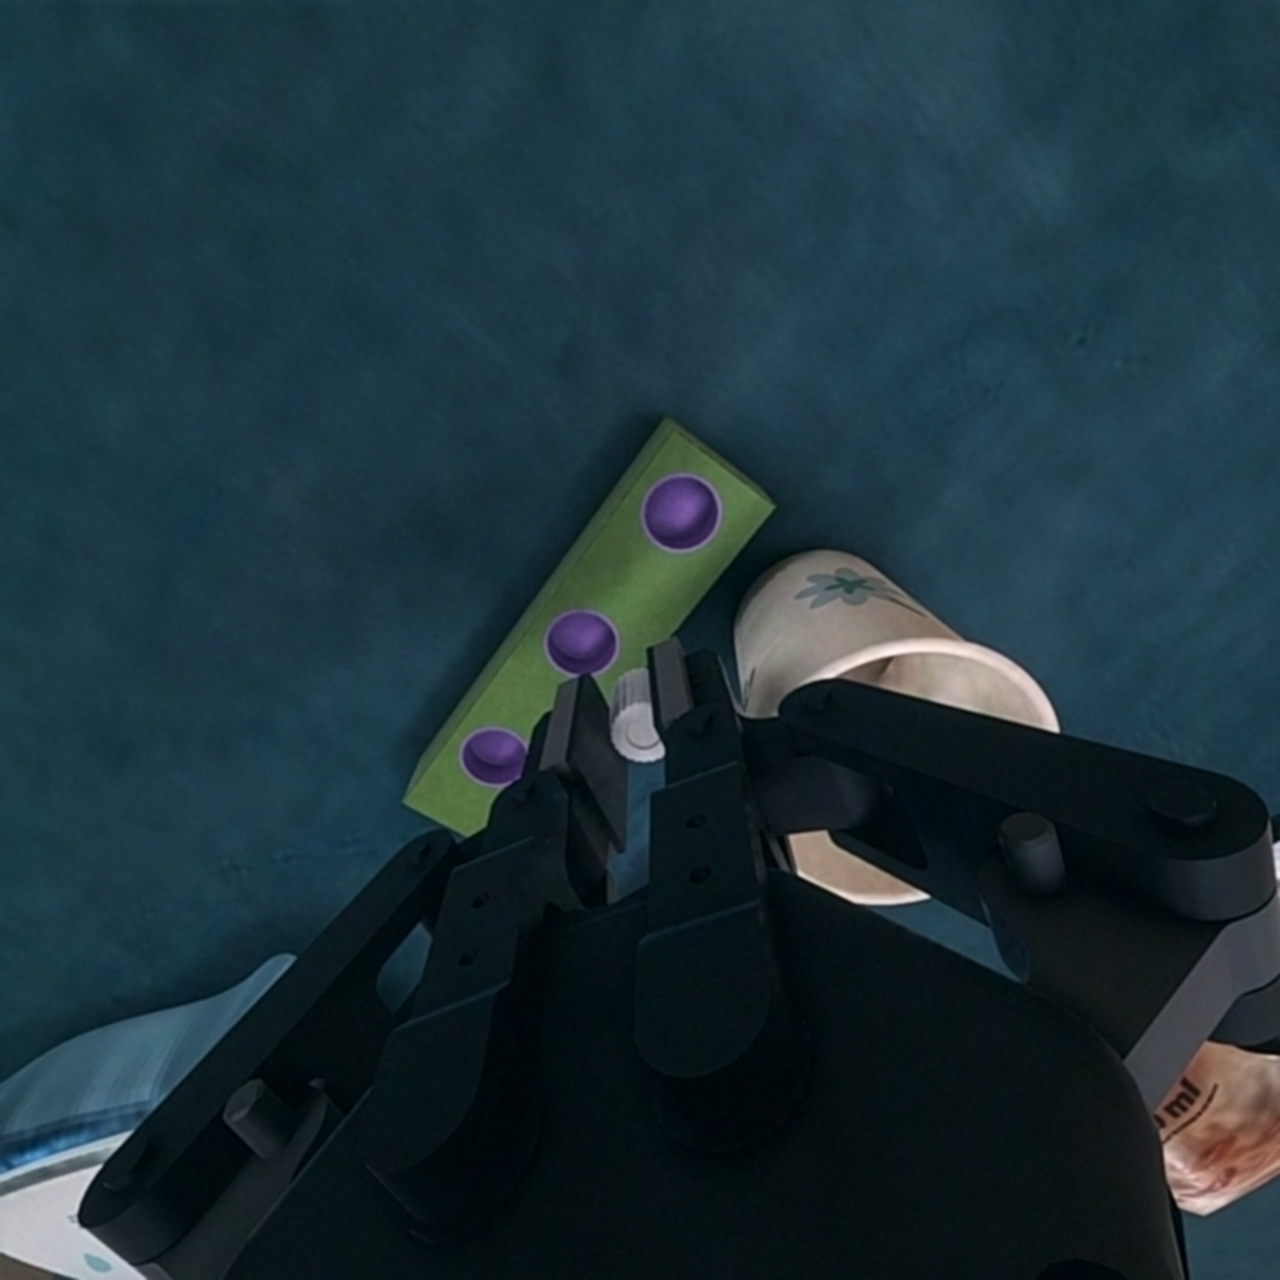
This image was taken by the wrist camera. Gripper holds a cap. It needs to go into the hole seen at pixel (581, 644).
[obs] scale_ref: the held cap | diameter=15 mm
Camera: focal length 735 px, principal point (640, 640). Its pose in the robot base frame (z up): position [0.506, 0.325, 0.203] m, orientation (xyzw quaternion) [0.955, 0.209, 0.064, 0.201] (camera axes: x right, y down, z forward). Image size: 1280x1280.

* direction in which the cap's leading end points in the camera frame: [-0.01, -0.35, 0.94]

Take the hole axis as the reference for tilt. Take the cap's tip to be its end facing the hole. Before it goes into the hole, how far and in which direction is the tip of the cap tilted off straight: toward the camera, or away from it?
3.8° away from the camera

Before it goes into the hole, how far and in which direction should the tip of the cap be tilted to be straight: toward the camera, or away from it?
3.8° toward the camera

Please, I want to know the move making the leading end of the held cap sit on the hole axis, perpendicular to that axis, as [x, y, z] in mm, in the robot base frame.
[-11.0, -14.0, 0.0]

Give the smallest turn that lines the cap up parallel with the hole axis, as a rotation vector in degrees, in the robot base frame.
[3, 3, 0]

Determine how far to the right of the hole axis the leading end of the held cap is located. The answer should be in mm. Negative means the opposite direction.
+16

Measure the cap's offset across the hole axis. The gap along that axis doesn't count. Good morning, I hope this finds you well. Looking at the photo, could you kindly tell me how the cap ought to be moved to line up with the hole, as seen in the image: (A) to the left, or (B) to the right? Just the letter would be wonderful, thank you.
A

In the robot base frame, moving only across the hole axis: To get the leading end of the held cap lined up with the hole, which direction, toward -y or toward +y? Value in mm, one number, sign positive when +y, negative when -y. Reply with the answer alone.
-14

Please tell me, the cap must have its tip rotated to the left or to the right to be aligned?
To the left.

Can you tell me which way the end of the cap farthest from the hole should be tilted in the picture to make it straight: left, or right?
Right

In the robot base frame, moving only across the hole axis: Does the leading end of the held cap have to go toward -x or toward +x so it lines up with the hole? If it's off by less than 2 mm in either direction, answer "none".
-x
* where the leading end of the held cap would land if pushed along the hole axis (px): (636, 618)
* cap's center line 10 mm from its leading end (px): (643, 716)

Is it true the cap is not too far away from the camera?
Yes

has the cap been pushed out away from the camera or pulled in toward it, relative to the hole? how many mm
pulled in toward the camera, 8 mm
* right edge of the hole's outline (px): (616, 644)
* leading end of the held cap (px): (642, 697)
